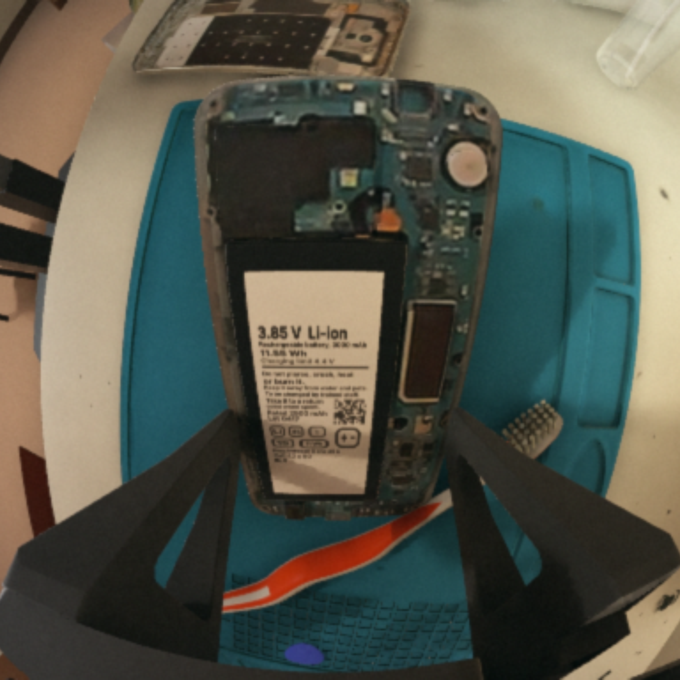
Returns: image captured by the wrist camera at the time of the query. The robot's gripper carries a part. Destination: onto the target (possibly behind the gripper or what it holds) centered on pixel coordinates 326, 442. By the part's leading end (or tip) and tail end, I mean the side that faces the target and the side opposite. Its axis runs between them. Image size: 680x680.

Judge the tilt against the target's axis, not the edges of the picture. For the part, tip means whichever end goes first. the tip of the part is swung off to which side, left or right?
left
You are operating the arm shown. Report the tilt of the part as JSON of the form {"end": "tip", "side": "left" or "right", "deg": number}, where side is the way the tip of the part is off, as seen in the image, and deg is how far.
{"end": "tip", "side": "left", "deg": 5}
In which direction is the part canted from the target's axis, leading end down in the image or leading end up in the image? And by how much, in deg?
28° up
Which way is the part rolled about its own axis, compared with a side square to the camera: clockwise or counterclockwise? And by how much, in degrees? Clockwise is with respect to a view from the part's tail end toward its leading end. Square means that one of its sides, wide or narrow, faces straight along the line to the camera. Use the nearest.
4° clockwise
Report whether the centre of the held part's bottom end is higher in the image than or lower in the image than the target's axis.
higher
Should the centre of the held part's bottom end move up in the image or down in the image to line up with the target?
down
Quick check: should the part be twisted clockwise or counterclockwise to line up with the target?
clockwise
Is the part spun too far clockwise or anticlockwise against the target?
anticlockwise
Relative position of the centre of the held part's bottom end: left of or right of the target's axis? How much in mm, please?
9.3 mm right
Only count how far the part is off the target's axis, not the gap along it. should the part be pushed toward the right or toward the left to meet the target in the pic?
toward the left
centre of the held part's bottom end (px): (345, 364)
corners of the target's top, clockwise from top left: (181, 109), (565, 148), (454, 675), (148, 619)
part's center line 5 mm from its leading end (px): (345, 375)
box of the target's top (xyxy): [148, 109, 565, 675]
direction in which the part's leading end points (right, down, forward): [-0.01, -0.48, 0.87]
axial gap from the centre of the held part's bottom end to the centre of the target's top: 37.0 mm
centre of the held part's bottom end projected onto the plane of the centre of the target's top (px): (350, 355)
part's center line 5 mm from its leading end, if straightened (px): (344, 366)
